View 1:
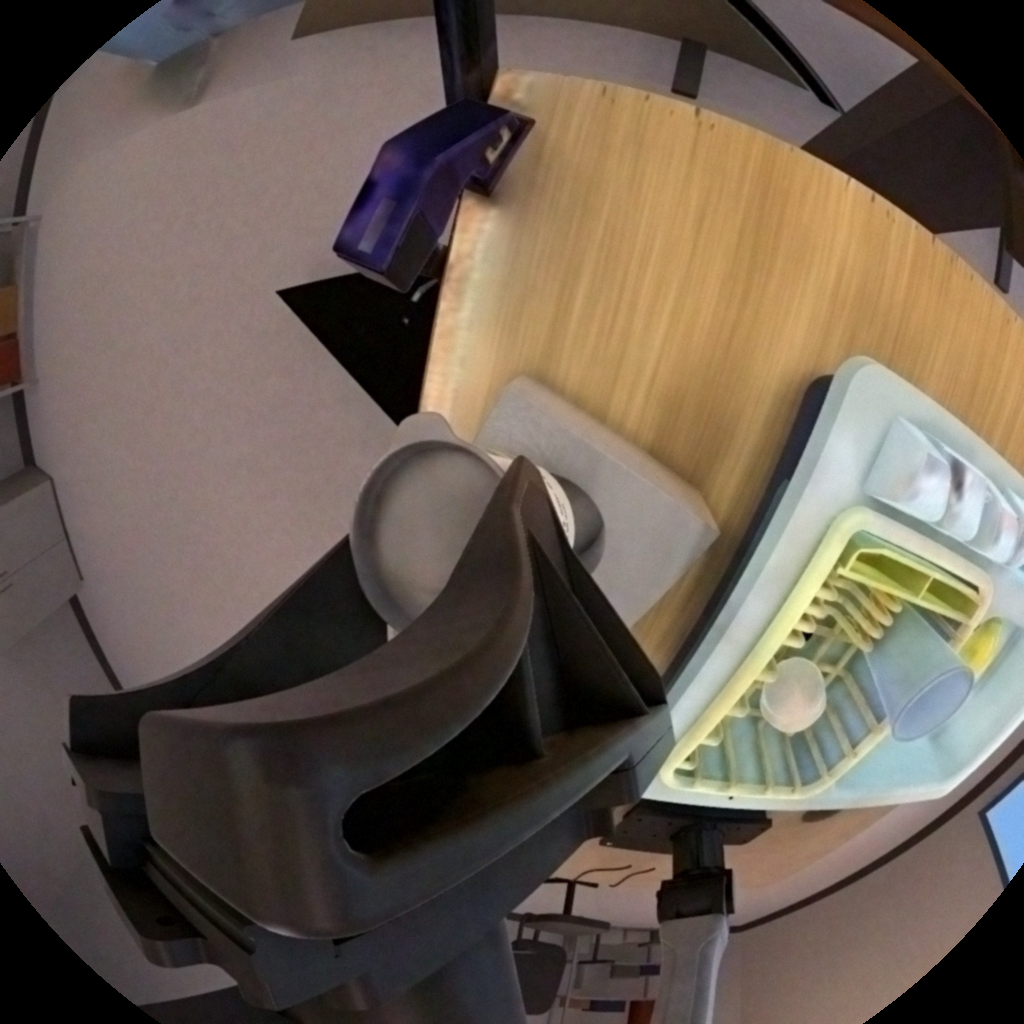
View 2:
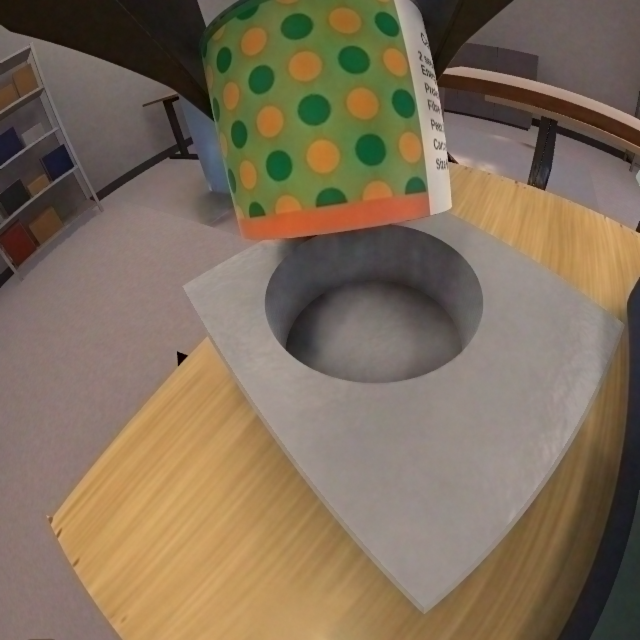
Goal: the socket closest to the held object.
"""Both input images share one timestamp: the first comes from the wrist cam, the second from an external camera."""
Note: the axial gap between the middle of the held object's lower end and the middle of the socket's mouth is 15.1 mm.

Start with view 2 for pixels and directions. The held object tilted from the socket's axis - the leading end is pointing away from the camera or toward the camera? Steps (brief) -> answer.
If it were straight, the held object would be seen about 59° from end-on
It's seen about 84° from end-on
Its rear end leans 84 - 59 = 25° away from the camera, so its leading end points toward the camera
So: Toward
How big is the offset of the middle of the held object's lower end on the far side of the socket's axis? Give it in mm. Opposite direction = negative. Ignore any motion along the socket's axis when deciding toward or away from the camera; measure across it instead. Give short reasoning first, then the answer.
View 2: leading end at (345, 215), socket at (373, 284)
View 1: leading end at (503, 529), socket at (534, 537)
Let g be the gap along the axis, d the offset away from view 2's camera, and s the offset to the right in view 2
s ≈ -6.9 mm
In view 2 it looks 20.1 mm out along the axis: 0.72 g + 0.69 d + 0.04 s = 20.1
In view 1 it looks 0.7 mm out along the axis: 0.5 g - 0.73 d - 0.47 s = 0.7
Solving: g = 15.1 mm, d = 13.8 mm
So: 13.8
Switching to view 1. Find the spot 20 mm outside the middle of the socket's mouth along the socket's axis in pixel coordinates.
(527, 560)
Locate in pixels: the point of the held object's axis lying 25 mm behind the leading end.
(475, 534)
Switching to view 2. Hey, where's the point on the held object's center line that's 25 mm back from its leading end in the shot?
(331, 130)
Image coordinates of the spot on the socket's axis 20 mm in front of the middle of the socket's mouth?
(372, 225)
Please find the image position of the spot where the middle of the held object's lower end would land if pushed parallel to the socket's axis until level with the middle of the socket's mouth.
(349, 255)
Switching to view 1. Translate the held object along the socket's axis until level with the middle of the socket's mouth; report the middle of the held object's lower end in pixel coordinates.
(510, 513)
